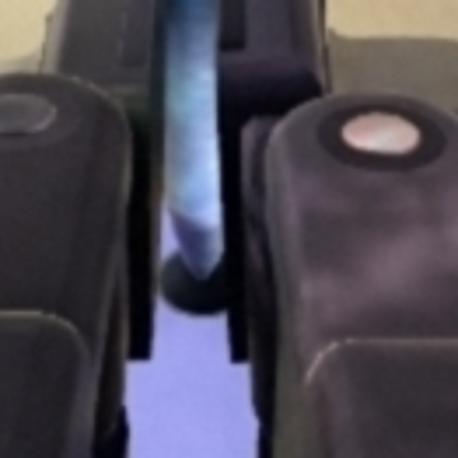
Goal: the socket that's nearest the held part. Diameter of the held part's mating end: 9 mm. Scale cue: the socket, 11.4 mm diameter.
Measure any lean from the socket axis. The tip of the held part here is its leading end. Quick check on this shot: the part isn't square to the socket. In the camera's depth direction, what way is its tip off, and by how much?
Away from the camera, 19°

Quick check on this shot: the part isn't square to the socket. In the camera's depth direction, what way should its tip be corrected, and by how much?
Toward the camera, 19°

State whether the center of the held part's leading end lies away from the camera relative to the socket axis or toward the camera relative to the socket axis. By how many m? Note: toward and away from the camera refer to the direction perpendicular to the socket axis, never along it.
0.001 m toward
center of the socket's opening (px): (203, 280)
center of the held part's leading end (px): (201, 277)
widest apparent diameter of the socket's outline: 90 px
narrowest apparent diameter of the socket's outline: 67 px
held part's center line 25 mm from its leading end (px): (201, 201)
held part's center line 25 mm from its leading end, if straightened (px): (203, 139)
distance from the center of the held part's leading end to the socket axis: 0.001 m
